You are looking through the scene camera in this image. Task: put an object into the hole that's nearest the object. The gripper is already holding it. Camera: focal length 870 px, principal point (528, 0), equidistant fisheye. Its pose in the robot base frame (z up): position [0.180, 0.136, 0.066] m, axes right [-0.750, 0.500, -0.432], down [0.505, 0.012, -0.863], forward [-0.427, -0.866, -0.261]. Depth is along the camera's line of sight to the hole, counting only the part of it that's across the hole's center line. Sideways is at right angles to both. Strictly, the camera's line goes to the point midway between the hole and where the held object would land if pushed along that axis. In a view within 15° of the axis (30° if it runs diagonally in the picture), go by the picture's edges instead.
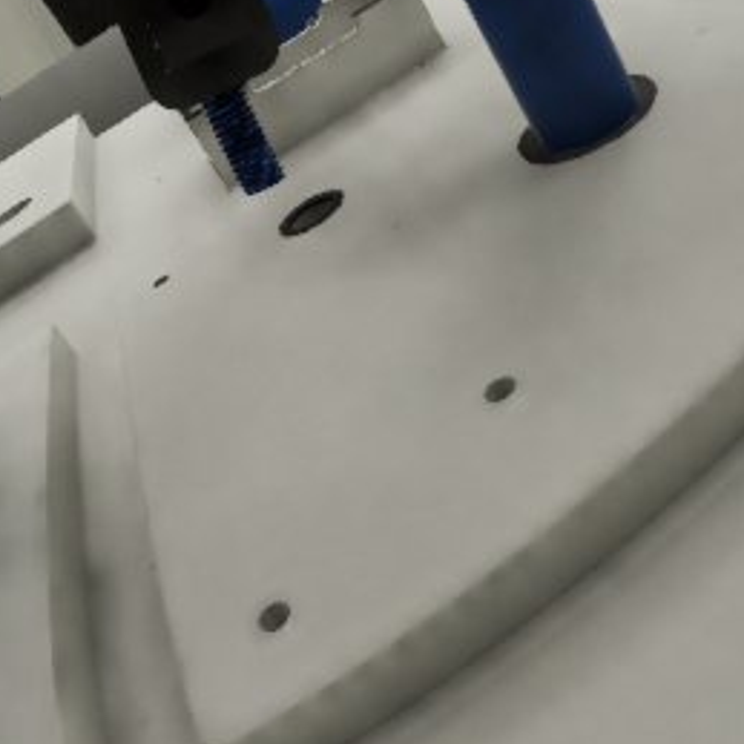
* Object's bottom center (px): (265, 185)
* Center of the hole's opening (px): (311, 212)
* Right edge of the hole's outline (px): (333, 198)
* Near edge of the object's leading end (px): (267, 189)
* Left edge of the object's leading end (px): (244, 196)
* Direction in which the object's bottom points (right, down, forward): [0.40, 0.91, 0.12]
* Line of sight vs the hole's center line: 70 degrees
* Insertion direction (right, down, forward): [0.43, 0.86, 0.26]
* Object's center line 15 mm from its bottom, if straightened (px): (218, 110)
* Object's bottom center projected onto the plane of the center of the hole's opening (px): (286, 218)
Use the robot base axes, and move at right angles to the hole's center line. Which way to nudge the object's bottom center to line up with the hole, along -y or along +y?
+y
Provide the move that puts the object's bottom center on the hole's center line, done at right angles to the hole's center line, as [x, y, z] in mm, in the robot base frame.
[-3.6, 4.5, 0.0]
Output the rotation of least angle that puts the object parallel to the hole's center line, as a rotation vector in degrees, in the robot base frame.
[-6, 6, 0]
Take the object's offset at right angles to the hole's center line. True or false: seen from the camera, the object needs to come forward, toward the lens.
True
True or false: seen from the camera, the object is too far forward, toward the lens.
False
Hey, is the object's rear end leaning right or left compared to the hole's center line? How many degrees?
Right, 6 degrees
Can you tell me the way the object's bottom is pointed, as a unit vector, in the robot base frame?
[0.11, 0.10, -0.99]
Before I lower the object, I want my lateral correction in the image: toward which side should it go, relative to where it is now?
The right.
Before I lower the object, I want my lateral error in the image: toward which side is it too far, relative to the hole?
The left.
